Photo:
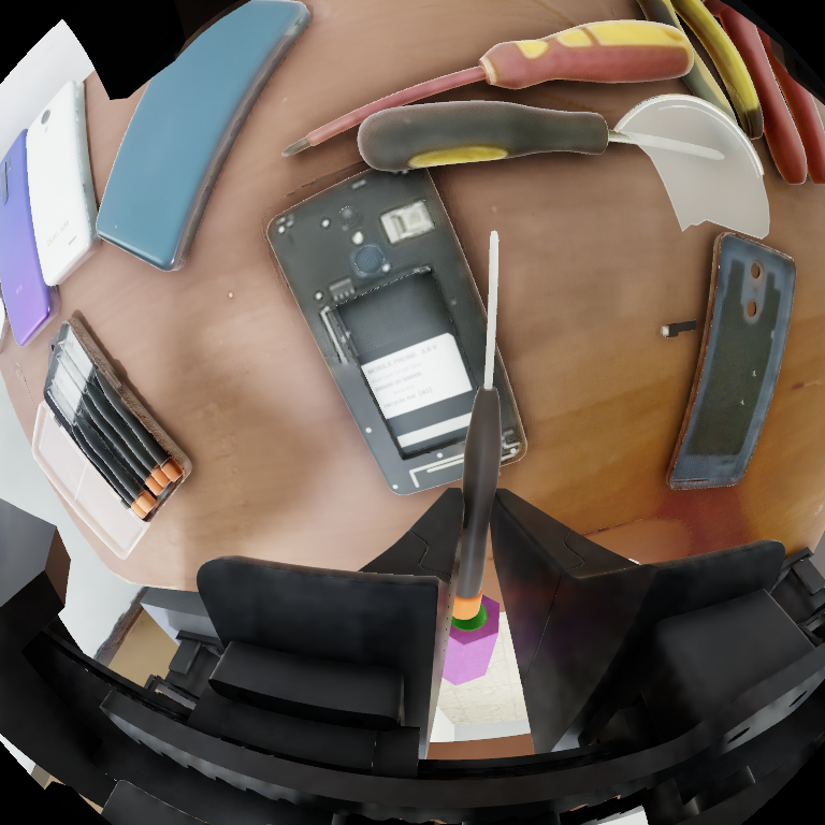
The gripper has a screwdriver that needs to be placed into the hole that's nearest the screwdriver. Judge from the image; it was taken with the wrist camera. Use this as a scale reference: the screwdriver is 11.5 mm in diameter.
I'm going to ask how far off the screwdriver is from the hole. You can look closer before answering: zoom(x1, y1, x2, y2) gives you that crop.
zoom(390, 530, 510, 650)
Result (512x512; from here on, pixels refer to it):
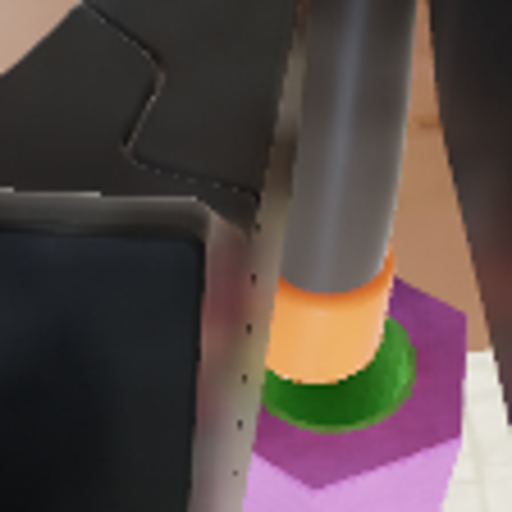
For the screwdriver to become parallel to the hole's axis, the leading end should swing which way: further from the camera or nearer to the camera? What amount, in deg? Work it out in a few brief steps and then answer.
If it were straight, the screwdriver would be seen about 36° from end-on
It's seen about 37° from end-on
Its tail end leans 37 - 36 = 1° further from the camera, so its leading end points nearer to the camera
So: further, 1°
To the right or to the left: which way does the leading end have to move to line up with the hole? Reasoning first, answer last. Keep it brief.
Leading end at [312, 338], hole at [330, 363]
Gap along the axis ≈ 6.8 mm
Pushed straight in, it lands at [306, 379]
Its miss has a component of 21.2 px to the left
Scale that way ≈ 11.06 px/mm
Offset = 21.2 / 11.06 = 1.9 mm
So: right
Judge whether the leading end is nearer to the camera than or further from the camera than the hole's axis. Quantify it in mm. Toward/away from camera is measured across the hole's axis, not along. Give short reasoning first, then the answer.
Leading end at [312, 338], hole at [330, 363]
Gap along the axis ≈ 6.8 mm
Pushed straight in, it lands at [306, 379]
Its miss has a component of 19.6 px nearer to the camera
Scale that way ≈ 8.76 px/mm
Offset = 19.6 / 8.76 = 2.2 mm
So: nearer, 2.2 mm
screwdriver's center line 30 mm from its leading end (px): [346, 100]
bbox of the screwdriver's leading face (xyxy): [246, 288, 379, 390]
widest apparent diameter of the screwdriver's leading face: 133 px
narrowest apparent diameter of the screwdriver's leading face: 101 px
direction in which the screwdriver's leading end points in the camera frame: [0.00, 0.93, 0.38]
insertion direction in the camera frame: [0.01, 0.92, 0.40]
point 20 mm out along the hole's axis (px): [352, 229]
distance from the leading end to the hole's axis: 2.9 mm
